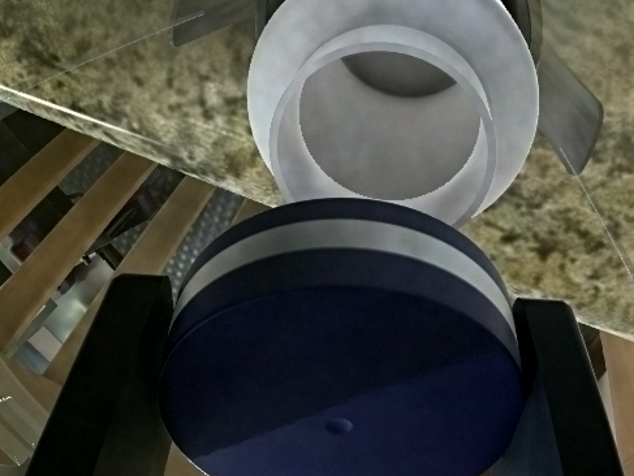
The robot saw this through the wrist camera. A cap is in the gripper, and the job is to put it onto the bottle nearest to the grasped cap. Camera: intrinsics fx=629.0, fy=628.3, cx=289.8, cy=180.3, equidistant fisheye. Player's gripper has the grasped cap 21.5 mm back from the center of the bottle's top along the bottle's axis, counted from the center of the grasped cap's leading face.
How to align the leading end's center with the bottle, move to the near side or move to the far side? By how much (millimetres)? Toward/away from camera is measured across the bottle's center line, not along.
15 mm to the near side
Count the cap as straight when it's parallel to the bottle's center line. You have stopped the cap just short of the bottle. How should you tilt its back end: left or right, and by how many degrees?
Left, 7°
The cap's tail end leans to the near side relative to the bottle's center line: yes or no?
No
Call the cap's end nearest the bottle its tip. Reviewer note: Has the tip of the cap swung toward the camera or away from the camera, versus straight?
The tip has swung 4° toward the camera.
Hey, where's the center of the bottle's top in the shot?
[381, 155]
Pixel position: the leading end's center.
[343, 338]
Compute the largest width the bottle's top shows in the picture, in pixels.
228
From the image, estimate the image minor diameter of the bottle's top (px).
209
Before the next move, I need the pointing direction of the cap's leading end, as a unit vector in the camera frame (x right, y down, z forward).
[0.09, -0.50, 0.86]
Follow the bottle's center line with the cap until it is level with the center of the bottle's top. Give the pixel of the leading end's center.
[363, 246]
